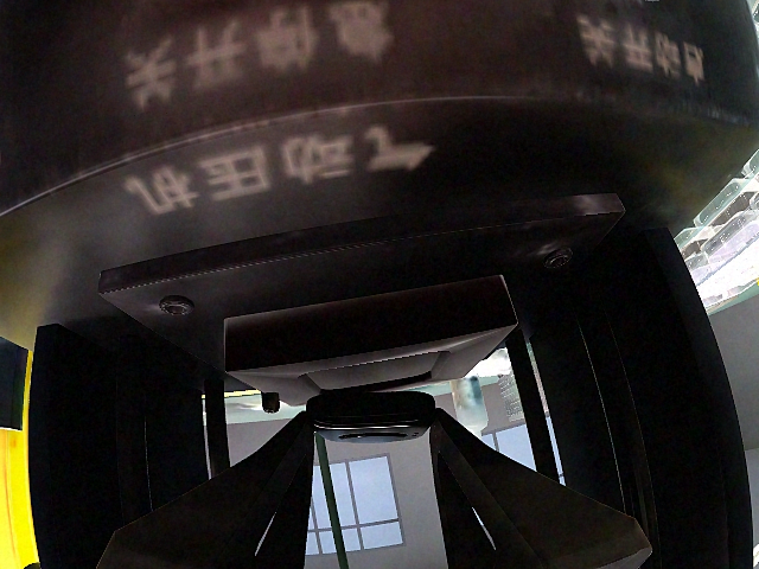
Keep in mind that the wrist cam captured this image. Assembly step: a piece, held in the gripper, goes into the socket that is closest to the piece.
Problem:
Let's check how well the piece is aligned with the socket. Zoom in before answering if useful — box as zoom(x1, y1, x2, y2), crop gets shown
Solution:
zoom(210, 210, 510, 510)
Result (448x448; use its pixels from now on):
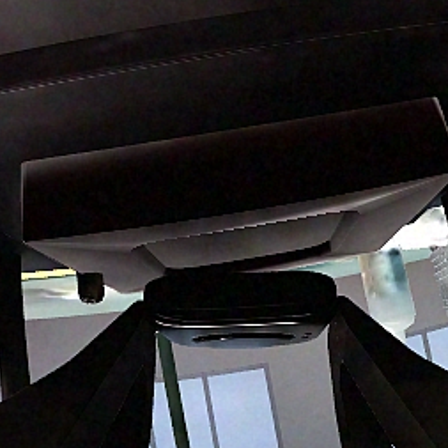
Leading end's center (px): (241, 294)
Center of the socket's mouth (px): (248, 252)
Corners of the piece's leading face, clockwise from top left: (136, 272), (339, 265), (317, 307), (172, 311)
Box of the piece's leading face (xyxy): [136, 265, 339, 311]
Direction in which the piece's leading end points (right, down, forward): [-0.04, -0.86, 0.51]
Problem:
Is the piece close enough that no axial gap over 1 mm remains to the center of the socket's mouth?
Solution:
No
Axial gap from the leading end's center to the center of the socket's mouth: 9.7 mm
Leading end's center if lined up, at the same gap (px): (255, 293)
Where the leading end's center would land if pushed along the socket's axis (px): (234, 253)
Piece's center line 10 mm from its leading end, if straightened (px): (249, 337)
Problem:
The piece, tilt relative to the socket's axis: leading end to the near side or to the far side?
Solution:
Far side
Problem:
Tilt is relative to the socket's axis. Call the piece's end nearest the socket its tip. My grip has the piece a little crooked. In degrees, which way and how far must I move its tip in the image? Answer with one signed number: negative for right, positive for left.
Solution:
7.5°
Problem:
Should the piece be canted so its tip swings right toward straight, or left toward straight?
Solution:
Left
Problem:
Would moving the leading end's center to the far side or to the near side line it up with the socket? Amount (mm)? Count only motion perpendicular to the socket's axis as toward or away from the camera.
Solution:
Hard to tell from this view: probably between 2.0 mm to the near side and 8.0 mm to the far side. A closer look or another angle would help.
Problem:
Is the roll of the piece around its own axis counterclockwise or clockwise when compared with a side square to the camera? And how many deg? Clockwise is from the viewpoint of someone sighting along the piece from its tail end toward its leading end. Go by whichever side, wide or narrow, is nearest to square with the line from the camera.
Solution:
Counterclockwise, 1.6 degrees
